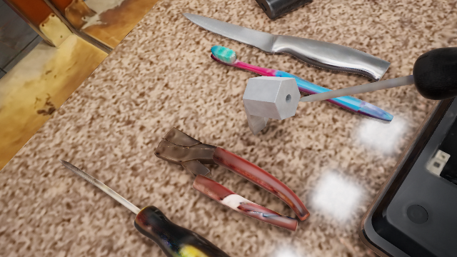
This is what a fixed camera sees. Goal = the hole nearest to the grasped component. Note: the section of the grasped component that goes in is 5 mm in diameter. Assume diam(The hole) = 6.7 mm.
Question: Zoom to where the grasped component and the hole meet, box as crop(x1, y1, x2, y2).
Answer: crop(260, 70, 360, 170)
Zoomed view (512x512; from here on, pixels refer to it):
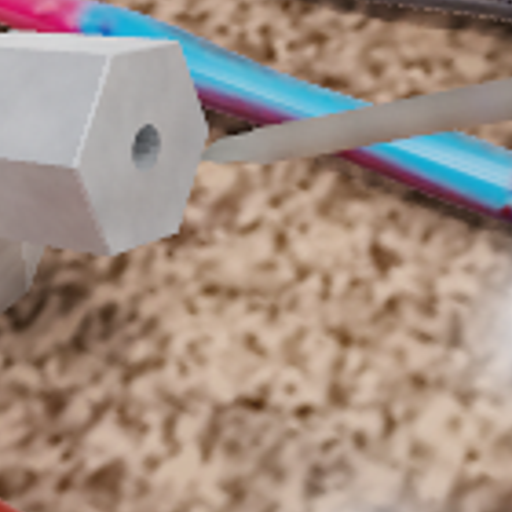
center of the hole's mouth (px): (146, 148)
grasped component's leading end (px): (202, 157)
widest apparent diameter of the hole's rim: 48 px
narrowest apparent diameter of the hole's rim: 27 px
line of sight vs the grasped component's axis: 52.1°
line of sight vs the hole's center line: 56.1°
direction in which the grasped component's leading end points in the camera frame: [-0.62, 0.08, 0.78]
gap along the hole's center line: 4.5 mm
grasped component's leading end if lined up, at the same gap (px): (173, 151)
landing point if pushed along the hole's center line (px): (175, 154)
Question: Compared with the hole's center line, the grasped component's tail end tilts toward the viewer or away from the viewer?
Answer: toward
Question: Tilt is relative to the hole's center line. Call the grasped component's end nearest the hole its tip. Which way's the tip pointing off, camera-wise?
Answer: Away from the camera.
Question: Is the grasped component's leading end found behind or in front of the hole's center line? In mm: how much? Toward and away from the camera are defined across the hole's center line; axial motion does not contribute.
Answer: 7.3 mm behind
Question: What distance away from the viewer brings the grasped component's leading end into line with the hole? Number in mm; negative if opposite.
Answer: -7.3
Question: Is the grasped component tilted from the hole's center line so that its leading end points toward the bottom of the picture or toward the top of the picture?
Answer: down
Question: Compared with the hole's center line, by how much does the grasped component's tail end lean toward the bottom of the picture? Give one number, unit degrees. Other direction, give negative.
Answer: -13.9
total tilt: 15.7°
